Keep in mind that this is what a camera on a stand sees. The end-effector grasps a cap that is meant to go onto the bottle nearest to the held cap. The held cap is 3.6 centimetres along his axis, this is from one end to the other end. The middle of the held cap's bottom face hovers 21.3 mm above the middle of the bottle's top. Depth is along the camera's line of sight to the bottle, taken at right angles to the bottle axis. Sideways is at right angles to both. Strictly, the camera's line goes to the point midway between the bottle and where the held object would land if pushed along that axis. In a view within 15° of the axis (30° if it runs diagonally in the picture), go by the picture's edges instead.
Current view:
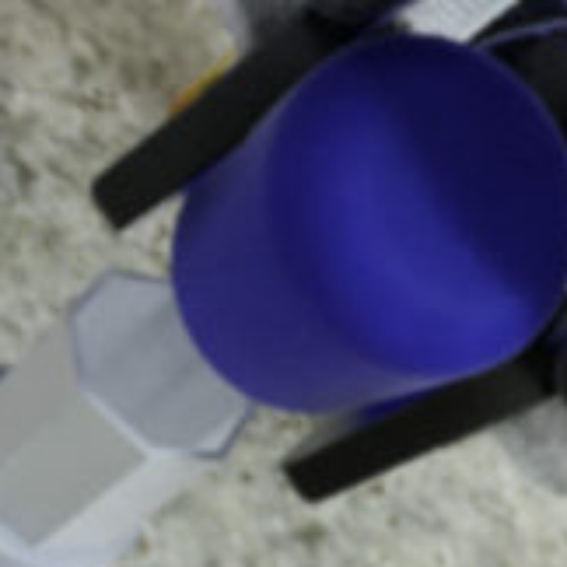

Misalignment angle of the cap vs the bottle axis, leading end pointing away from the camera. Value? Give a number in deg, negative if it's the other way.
+27

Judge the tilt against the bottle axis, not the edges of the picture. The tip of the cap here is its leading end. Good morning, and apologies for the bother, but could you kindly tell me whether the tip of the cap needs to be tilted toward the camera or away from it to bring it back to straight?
Toward

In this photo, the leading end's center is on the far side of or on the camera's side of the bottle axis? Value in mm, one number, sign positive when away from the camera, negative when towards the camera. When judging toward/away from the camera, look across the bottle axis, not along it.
+8

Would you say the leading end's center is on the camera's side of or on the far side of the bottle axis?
far side
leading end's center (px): (307, 273)
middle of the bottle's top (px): (165, 362)
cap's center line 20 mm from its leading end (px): (382, 231)
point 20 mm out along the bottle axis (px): (253, 284)
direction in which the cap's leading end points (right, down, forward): [-0.38, 0.09, 0.92]
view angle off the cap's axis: 28 deg
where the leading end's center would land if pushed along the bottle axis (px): (211, 353)
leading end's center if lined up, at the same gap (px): (260, 278)
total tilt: 27 deg
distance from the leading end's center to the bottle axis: 9 mm
